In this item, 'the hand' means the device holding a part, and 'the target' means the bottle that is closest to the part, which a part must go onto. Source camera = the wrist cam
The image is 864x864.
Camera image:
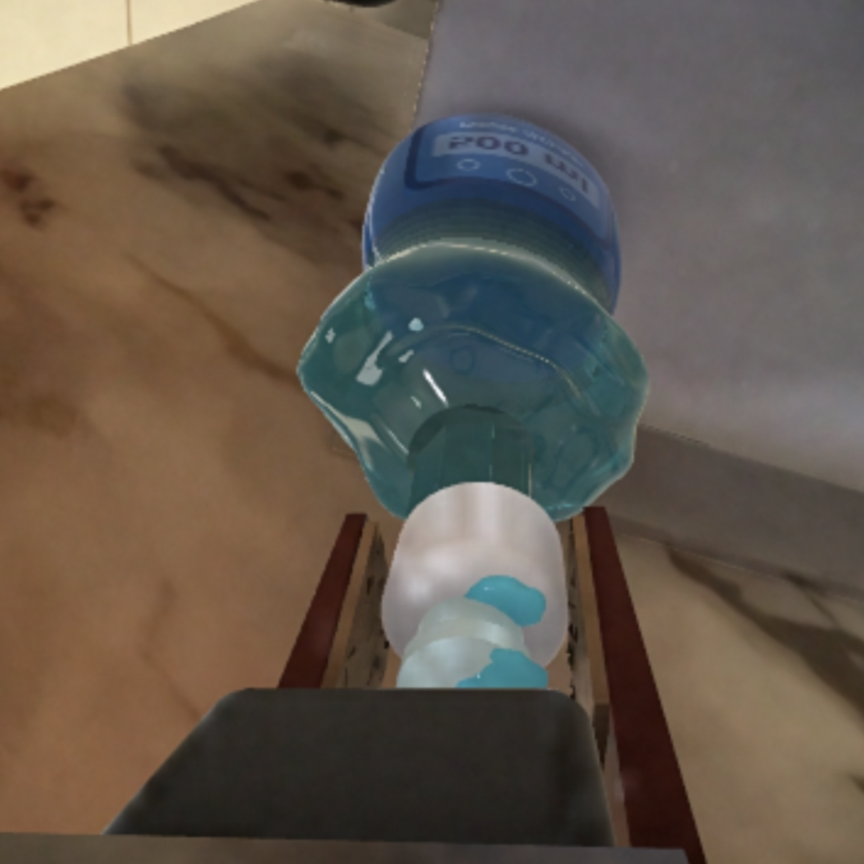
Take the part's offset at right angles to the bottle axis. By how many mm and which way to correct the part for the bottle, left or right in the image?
2.1 mm left

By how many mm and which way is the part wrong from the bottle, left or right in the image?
2.1 mm right

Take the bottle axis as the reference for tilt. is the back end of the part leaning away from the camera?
no
